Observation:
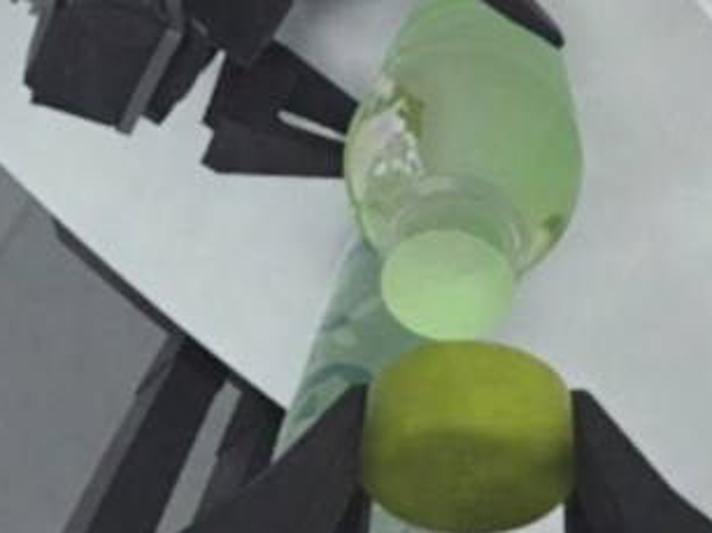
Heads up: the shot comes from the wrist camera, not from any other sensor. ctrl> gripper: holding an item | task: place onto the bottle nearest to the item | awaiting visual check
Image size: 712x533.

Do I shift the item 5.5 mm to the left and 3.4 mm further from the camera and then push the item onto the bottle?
Not yet. Swing the item's tail end 6.9° nearer to the camera, pivoting on its leading end. Then make that move, and slide it straight on.

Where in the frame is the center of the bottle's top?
[447, 288]

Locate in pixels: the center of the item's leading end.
[469, 410]

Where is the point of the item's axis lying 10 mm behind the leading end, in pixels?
[467, 465]

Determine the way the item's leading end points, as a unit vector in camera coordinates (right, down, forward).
[0.03, -0.53, 0.85]

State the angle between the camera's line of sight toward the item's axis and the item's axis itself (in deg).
50.9°

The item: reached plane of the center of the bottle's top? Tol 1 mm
no

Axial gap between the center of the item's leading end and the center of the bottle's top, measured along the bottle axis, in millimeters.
36.3 mm

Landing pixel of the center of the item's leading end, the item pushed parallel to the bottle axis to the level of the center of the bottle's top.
[477, 276]
